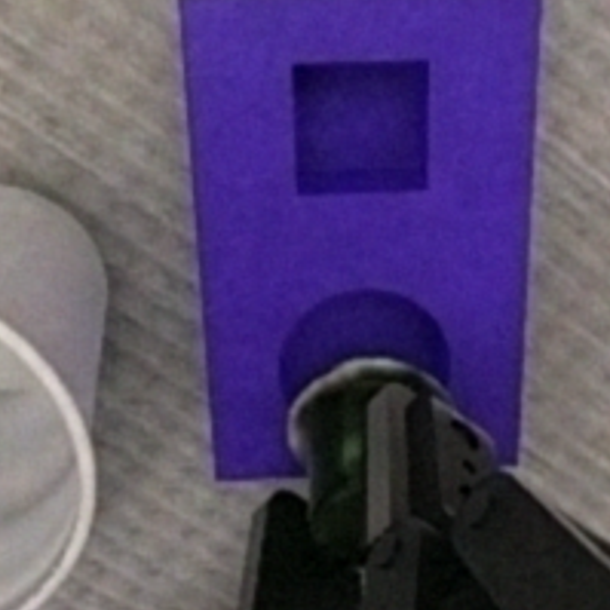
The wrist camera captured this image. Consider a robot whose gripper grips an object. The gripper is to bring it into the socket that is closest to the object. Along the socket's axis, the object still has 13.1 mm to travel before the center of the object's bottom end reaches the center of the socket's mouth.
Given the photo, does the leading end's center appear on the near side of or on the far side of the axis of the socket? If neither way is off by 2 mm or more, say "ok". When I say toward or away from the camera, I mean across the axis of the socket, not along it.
far side

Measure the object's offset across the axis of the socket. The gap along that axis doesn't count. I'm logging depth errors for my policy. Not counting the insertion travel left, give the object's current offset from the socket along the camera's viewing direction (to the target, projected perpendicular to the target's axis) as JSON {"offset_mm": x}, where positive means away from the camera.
{"offset_mm": 6}

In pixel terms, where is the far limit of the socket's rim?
(377, 443)

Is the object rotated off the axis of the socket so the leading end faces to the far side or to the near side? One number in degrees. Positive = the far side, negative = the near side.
-9.7

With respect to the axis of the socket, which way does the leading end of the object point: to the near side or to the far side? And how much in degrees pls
9.7 deg to the near side

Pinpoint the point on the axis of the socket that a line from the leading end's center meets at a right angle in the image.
(369, 399)

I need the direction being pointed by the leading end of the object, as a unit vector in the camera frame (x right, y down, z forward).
[0.01, -0.52, 0.85]

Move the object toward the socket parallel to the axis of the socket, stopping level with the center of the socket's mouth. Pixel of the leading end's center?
(366, 394)

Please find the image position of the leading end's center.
(372, 425)

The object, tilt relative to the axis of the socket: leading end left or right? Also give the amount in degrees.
5.3 deg right

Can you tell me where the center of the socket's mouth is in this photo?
(364, 369)
